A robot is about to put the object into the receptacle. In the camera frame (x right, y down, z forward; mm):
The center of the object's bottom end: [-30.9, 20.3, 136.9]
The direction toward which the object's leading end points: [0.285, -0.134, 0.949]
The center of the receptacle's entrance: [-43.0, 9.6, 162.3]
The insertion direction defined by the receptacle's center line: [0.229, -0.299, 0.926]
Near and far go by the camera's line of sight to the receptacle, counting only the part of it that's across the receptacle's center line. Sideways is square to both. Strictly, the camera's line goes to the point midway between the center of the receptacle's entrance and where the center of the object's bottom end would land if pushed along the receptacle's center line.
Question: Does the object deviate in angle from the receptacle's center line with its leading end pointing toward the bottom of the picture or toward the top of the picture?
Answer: down
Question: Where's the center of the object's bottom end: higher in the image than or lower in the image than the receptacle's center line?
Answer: lower
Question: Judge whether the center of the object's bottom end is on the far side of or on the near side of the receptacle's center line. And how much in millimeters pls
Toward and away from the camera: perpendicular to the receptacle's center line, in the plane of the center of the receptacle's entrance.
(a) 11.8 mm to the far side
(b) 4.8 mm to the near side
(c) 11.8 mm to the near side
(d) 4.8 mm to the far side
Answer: c
